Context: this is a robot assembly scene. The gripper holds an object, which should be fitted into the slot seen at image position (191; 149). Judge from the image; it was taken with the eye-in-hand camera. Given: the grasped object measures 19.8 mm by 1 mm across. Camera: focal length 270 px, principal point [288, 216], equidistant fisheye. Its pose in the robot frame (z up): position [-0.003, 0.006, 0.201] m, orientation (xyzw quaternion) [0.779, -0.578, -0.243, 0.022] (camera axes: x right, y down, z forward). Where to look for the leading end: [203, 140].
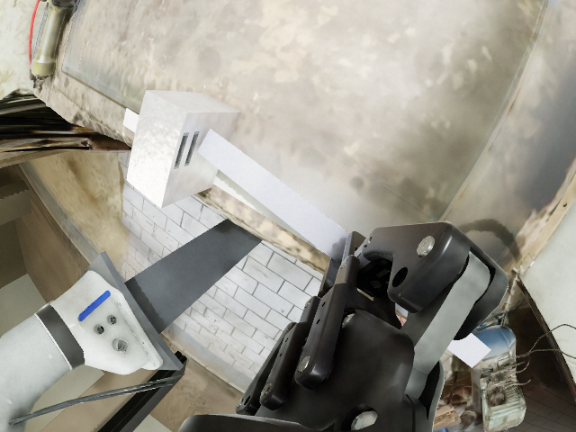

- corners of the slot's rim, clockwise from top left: [194, 134], [198, 134], [189, 162], [185, 163]
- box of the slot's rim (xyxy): [185, 134, 198, 163]
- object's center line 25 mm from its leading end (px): [227, 158]
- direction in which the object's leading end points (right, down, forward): [-0.78, -0.61, 0.15]
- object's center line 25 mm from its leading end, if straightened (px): [229, 155]
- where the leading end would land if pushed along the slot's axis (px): [201, 138]

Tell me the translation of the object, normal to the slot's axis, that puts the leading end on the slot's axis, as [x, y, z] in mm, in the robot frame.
[-7.2, 1.7, 7.7]

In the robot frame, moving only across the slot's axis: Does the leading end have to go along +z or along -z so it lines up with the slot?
+z

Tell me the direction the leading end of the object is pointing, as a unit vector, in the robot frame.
[0.32, 0.95, -0.05]

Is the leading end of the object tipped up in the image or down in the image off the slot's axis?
up

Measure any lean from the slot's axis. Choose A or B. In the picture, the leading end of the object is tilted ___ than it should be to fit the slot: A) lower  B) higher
B

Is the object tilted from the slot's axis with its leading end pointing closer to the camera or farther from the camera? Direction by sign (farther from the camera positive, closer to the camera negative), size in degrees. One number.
+0.8

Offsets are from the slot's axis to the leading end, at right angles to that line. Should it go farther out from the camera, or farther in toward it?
Farther in toward the camera, 4.0 mm.

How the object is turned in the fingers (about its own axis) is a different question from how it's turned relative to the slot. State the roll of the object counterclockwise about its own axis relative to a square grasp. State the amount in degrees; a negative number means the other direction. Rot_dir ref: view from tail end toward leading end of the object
-11.0

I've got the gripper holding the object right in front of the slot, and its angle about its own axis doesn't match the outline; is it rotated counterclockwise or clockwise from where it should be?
It's rotated 11.7° clockwise from where it should be.

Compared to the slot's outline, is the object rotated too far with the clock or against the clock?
with
